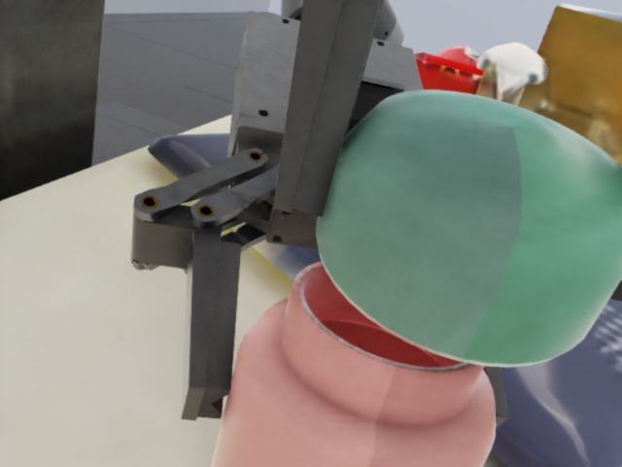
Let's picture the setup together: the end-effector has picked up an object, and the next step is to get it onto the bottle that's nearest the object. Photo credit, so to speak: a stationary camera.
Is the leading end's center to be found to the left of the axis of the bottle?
No
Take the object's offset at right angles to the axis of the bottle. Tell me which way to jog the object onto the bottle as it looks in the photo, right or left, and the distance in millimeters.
Left, 10.0 millimeters
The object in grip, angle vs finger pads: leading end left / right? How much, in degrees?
0 degrees
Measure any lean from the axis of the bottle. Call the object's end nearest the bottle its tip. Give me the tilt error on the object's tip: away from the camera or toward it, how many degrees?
Away from the camera, 12°
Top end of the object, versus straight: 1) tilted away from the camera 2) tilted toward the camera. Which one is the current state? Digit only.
2
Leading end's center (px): (450, 262)
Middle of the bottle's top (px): (392, 308)
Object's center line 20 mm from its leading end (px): (477, 201)
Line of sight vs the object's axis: 55 degrees
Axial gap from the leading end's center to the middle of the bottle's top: 18.3 mm
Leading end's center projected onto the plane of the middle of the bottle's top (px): (427, 318)
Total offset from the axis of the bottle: 10.3 mm
